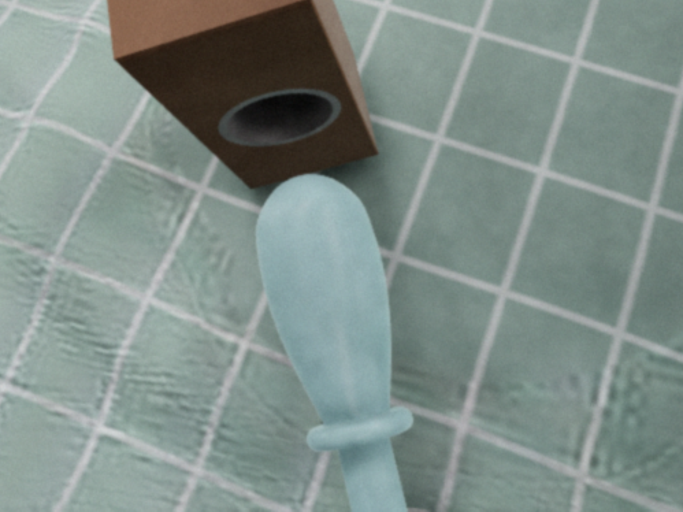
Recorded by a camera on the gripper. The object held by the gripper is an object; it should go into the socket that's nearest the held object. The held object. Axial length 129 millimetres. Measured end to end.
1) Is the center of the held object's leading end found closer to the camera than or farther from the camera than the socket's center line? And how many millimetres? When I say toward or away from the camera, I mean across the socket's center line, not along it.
closer, 16.8 mm
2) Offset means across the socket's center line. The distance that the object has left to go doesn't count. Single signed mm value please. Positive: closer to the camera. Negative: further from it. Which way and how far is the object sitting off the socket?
16.8
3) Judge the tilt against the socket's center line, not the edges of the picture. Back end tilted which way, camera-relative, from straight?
Away from the camera.
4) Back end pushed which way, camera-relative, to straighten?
Toward the camera.
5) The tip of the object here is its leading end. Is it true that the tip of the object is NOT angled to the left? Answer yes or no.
no
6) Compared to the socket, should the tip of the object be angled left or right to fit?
Right.
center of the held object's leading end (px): (299, 177)
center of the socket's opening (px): (280, 119)
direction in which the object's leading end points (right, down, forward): [-0.22, -0.94, 0.25]
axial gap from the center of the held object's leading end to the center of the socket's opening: 26.3 mm
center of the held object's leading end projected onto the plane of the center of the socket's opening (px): (282, 92)
